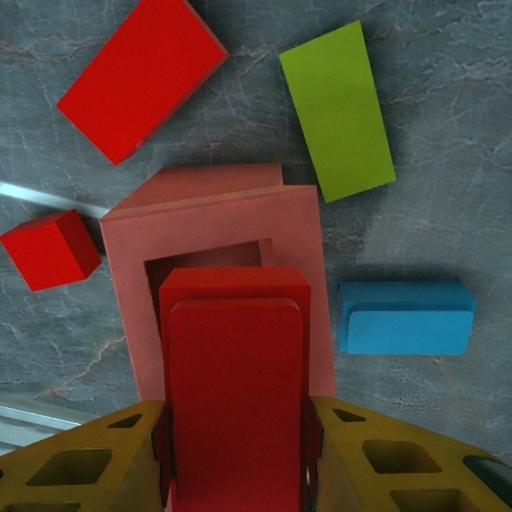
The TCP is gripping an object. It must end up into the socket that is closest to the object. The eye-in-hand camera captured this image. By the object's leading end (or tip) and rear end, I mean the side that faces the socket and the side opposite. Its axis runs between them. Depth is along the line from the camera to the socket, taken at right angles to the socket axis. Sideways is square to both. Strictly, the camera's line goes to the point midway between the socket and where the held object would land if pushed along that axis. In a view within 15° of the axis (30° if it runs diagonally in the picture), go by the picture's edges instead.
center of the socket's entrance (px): (228, 359)
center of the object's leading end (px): (238, 381)
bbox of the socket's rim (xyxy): [142, 237, 297, 476]
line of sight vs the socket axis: 28 degrees
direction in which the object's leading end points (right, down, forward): [-0.04, -0.19, 0.98]
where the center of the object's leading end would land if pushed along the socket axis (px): (228, 361)
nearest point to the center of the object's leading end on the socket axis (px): (238, 380)
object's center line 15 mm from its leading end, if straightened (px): (253, 412)
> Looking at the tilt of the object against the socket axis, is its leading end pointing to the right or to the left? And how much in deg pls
right, 13 degrees
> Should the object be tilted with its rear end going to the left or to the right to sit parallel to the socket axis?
right
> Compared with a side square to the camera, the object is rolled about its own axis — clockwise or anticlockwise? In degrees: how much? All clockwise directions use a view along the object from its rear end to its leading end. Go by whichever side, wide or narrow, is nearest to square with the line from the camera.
anticlockwise, 1 degree
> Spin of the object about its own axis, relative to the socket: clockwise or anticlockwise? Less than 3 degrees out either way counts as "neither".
clockwise
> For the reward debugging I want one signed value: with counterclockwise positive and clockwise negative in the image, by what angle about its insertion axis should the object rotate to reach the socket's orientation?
7°
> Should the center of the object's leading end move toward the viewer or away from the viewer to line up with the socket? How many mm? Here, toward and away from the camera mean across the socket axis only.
0 mm
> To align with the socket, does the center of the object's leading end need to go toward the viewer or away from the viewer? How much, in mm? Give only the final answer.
0 mm
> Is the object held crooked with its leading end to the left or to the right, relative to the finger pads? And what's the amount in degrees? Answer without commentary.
0 degrees
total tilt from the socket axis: 14 degrees
